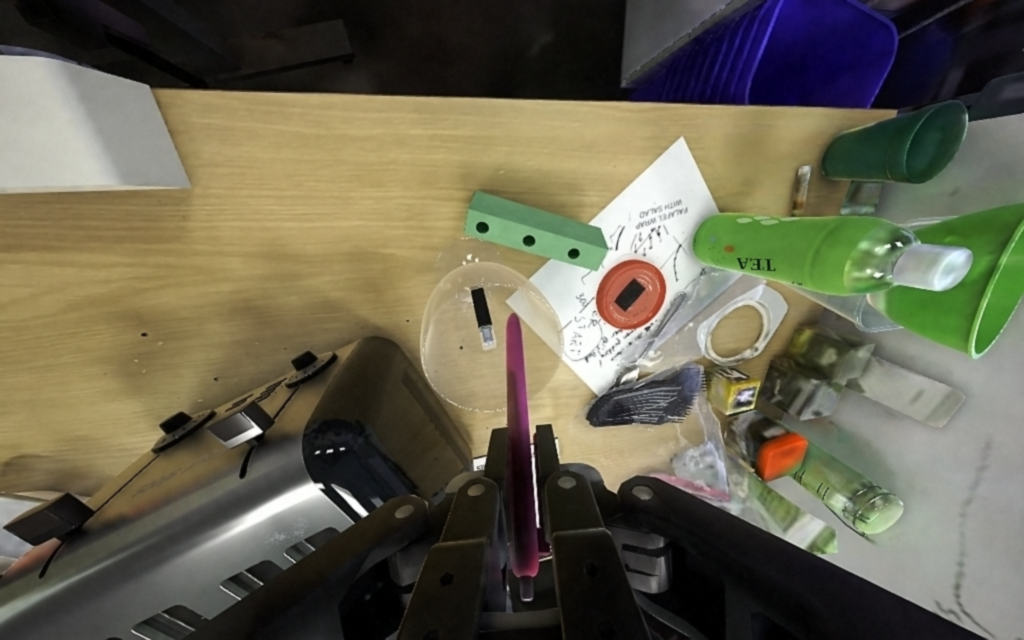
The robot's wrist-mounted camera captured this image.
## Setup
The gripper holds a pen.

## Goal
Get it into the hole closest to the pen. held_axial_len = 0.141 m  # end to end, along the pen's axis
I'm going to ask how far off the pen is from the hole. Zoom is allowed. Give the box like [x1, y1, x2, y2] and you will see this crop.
[460, 210, 620, 370]
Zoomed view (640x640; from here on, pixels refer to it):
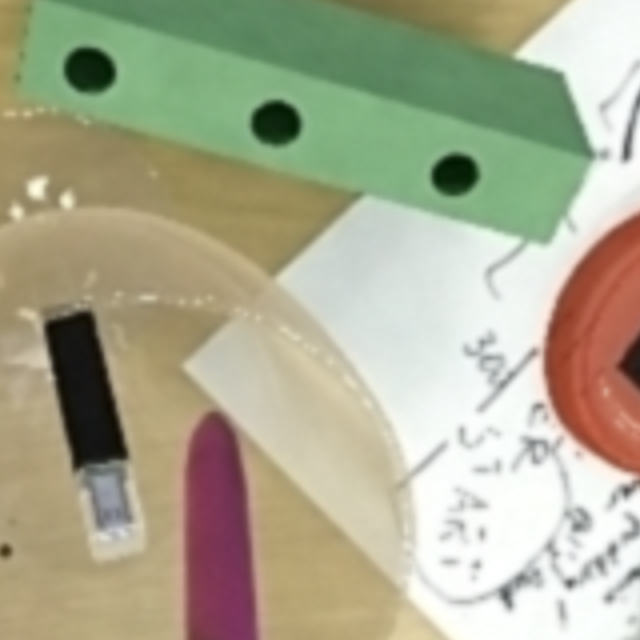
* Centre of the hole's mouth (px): (276, 124)
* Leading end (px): (213, 414)
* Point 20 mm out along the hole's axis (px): (274, 166)
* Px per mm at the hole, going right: 4.4
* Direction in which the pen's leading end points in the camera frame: [-0.03, -0.65, 0.76]
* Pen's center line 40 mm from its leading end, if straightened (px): (197, 594)
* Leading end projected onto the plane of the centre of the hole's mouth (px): (238, 135)
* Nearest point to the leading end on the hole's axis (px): (265, 402)
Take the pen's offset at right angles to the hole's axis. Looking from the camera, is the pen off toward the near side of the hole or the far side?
Far side
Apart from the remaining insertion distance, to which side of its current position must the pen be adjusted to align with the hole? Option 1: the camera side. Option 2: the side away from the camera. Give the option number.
1
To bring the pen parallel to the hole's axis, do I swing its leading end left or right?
Right
